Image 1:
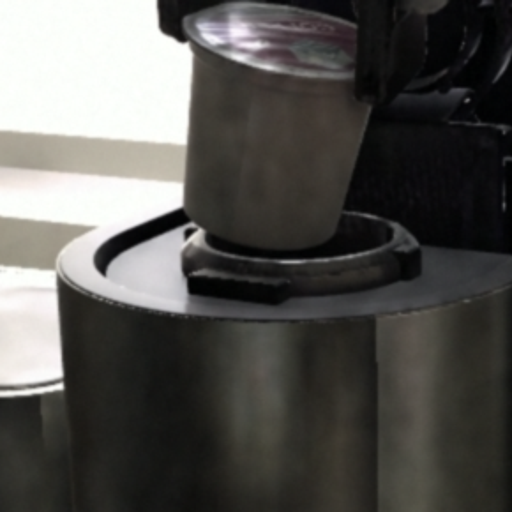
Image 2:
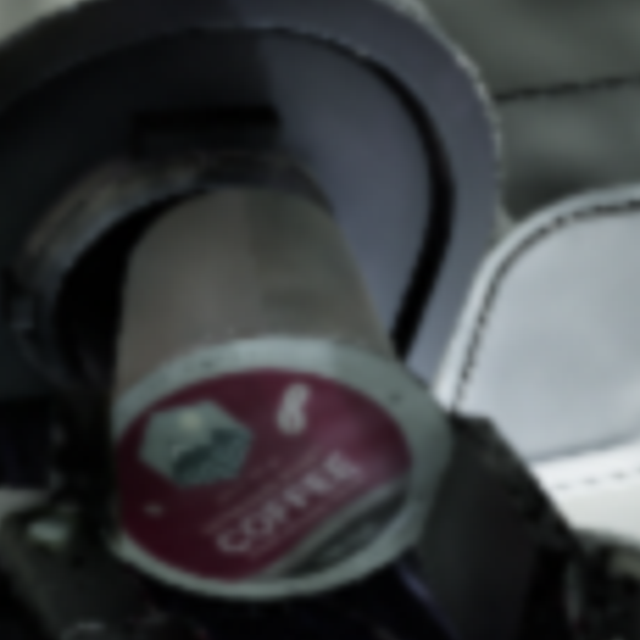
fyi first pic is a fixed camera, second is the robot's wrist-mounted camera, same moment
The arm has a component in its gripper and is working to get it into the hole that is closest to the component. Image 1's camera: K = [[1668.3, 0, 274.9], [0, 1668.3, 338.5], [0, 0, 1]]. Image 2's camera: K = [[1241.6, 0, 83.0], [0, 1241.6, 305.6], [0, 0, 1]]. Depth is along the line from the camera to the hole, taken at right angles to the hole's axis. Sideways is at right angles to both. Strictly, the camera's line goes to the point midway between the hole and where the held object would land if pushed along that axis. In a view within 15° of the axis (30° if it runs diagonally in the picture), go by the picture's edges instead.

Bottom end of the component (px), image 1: (259,216)
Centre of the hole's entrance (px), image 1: (299,234)
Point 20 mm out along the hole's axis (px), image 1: (297,153)
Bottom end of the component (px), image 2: (239,281)
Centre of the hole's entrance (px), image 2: (185,300)
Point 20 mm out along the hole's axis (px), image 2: (222,383)
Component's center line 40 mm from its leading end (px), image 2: (264,454)
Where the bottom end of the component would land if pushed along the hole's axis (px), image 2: (228,259)
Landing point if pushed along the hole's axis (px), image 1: (260,239)

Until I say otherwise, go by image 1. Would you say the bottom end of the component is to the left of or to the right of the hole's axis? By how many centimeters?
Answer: Left, 0.95 cm

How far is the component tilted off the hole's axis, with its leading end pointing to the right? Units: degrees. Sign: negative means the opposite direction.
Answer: -11

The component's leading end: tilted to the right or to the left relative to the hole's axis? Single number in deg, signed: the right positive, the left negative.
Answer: -11

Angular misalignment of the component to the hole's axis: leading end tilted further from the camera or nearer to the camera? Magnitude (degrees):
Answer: Further, 10°

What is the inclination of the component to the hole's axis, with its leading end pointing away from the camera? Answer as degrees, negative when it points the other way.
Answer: 10

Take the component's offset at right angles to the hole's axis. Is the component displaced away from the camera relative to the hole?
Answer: No

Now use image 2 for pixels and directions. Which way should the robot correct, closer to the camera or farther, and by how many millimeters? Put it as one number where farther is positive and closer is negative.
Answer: +4.6 mm

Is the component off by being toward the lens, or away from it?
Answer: Toward the lens, 4.6 mm.
